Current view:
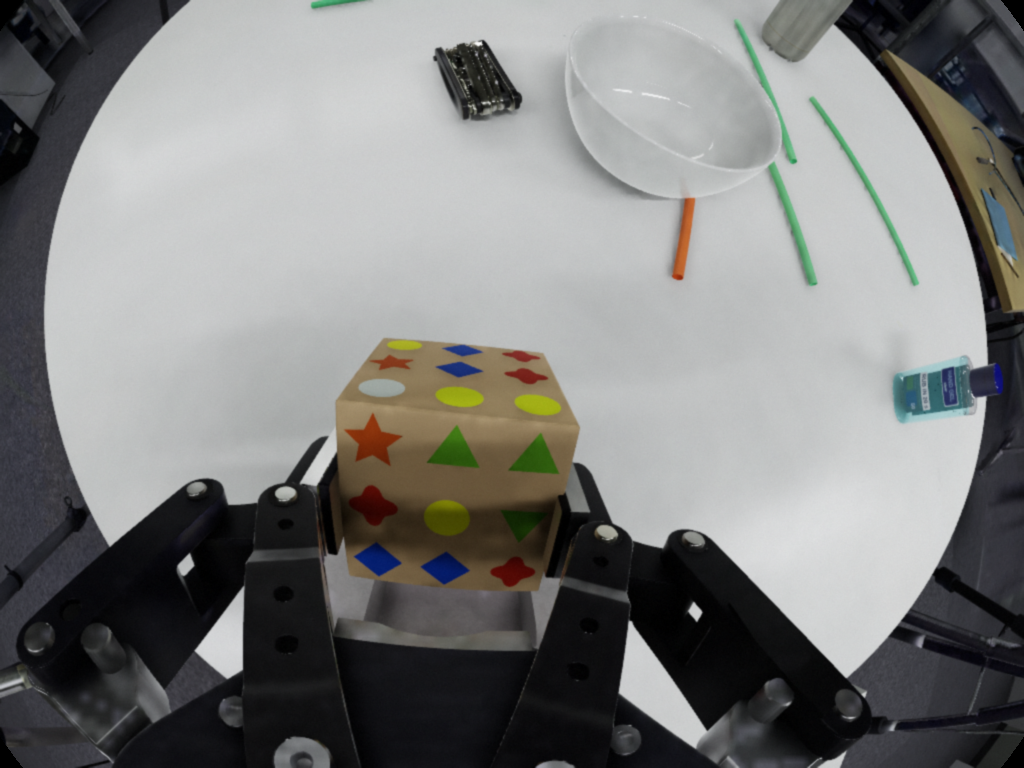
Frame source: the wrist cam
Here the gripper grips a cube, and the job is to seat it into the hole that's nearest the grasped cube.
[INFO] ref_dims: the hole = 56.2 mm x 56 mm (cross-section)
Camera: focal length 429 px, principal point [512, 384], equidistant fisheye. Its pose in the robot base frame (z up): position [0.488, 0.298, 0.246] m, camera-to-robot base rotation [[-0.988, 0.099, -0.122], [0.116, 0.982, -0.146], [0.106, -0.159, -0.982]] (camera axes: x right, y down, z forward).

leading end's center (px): [449, 529]
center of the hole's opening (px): [452, 585]
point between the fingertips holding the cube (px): [454, 450]
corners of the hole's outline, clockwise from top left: [388, 533], [523, 544], [540, 648], [359, 635]
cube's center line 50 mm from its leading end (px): [457, 385]
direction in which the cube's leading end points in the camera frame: [-0.11, 0.93, 0.35]
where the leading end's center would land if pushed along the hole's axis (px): [446, 586]
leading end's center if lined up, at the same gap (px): [456, 529]
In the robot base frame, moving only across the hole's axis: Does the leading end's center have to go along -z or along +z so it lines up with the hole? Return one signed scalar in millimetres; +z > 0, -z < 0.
-0.3
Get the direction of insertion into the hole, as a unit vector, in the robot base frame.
[0.18, 0.89, -0.43]
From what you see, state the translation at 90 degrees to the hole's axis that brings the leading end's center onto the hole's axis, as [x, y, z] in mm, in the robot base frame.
[-2.3, 0.3, -0.3]
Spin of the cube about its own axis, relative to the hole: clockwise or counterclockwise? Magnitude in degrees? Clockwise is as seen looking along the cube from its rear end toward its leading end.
counterclockwise, 1°
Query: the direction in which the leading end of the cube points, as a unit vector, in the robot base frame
[0.16, 0.85, -0.51]
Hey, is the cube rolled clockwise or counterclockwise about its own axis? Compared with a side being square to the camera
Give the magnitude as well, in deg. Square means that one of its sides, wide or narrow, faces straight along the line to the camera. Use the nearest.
clockwise, 1°
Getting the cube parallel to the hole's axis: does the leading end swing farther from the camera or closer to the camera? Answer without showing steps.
closer
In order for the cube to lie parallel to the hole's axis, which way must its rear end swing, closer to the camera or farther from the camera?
farther
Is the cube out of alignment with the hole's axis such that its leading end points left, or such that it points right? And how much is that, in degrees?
right, 1°
